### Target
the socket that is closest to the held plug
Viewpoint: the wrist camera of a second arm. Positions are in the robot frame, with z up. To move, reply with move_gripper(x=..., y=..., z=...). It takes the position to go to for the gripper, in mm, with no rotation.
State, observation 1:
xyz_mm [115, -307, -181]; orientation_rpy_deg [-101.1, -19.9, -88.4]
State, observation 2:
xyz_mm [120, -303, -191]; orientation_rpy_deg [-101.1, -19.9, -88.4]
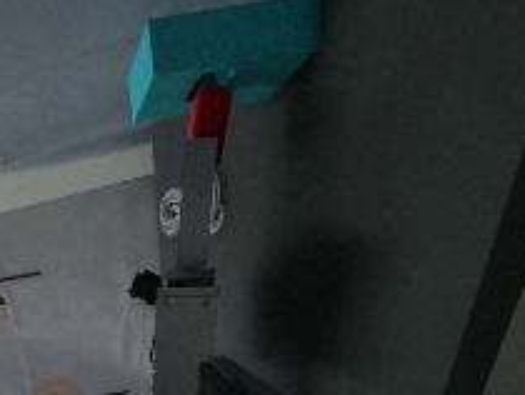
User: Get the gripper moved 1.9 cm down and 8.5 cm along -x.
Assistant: move_gripper(x=35, y=-303, z=-210)
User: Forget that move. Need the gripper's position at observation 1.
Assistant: [115, -307, -181]
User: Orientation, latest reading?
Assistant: [-101.1, -19.9, -88.4]
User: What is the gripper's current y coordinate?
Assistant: -303 mm
